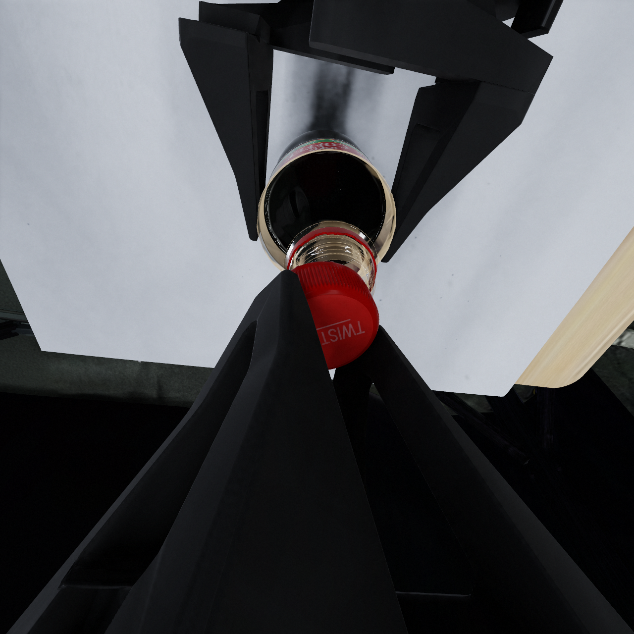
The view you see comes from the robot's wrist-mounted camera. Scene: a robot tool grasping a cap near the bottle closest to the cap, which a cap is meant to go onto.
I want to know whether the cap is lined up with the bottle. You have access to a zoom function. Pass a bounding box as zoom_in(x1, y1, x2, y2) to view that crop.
zoom_in(230, 200, 430, 400)
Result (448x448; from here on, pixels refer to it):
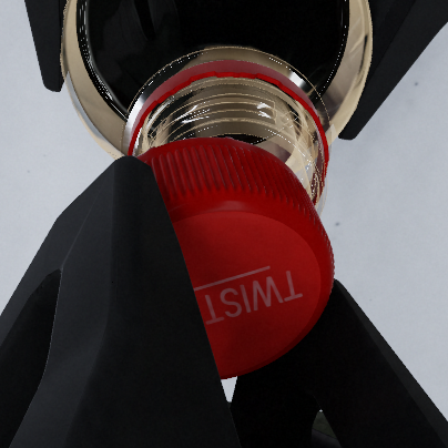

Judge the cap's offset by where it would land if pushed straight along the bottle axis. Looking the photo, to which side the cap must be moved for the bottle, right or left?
Right

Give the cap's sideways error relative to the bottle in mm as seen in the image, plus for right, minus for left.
-4.8 mm

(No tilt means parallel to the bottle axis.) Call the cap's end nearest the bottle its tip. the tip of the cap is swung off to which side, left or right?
left

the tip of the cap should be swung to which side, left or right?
right

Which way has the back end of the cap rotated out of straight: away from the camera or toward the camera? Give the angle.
Away from the camera, 3°

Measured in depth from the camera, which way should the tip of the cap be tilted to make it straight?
Away from the camera

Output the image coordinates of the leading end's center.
(197, 238)

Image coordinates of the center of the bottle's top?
(232, 208)

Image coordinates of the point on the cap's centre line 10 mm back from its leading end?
(211, 288)

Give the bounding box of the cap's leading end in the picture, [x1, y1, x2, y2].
[81, 134, 309, 324]

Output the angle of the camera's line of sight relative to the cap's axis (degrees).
37

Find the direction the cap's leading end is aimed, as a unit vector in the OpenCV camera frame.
[-0.16, -0.61, 0.78]

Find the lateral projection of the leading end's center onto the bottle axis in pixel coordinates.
(234, 236)

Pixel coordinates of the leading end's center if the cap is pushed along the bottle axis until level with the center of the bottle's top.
(196, 210)

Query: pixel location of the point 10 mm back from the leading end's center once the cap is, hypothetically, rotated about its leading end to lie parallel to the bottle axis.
(198, 286)
